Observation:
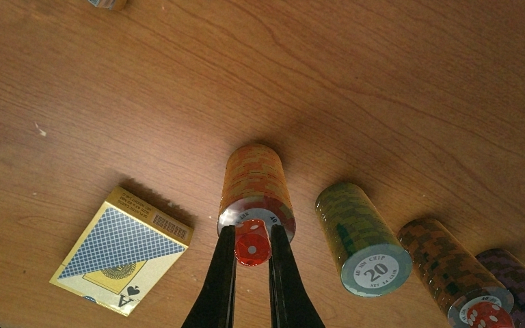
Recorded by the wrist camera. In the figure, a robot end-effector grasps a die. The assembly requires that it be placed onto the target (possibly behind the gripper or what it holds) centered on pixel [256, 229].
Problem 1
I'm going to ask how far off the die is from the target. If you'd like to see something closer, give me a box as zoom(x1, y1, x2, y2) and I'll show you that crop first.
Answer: zoom(160, 140, 330, 310)
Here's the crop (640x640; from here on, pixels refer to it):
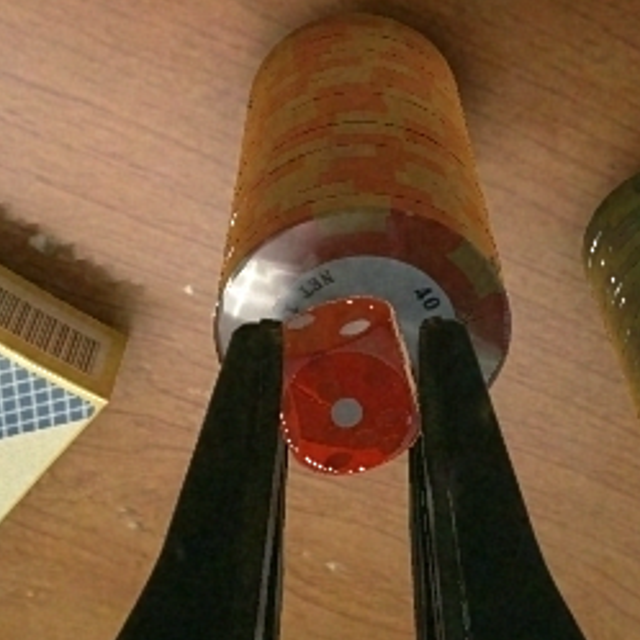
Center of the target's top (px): (363, 334)
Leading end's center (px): (345, 355)
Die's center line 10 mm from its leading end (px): (346, 390)
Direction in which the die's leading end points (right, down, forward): [-0.05, -0.18, 0.98]
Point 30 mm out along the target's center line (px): (369, 507)
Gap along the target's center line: 4.0 mm
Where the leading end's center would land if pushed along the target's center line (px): (344, 336)
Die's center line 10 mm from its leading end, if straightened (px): (345, 408)
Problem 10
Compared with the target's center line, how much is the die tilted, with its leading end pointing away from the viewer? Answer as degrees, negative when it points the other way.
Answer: 15
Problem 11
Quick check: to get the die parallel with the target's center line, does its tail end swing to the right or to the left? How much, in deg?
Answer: Left, 1°
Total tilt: 15°
